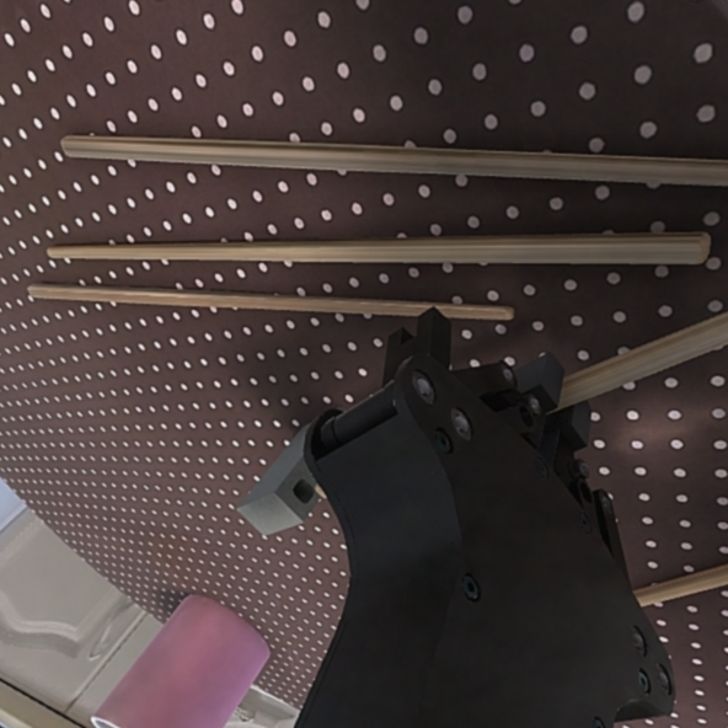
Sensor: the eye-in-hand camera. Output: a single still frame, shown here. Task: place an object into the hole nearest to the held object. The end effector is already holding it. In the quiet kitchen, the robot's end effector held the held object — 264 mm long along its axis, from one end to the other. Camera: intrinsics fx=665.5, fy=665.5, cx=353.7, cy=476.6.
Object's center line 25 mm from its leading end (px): (365, 471)
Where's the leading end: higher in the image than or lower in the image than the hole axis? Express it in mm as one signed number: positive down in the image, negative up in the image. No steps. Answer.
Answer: +1.7
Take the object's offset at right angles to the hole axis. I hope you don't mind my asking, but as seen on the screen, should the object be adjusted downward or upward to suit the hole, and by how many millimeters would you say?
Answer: Upward, 1.7 mm
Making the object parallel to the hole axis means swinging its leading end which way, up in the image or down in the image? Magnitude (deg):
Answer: 0°
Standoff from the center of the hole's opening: 13.9 mm
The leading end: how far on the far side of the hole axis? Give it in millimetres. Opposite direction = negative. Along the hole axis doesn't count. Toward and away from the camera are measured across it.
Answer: -2.0
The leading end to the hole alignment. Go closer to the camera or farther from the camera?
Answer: Farther
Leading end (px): (321, 488)
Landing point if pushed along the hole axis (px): (301, 496)
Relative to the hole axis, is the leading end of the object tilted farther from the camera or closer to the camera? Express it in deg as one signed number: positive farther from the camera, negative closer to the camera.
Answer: -3
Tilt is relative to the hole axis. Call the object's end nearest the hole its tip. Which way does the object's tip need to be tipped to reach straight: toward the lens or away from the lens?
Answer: Away from the lens, by 3°.
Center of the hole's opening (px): (303, 491)
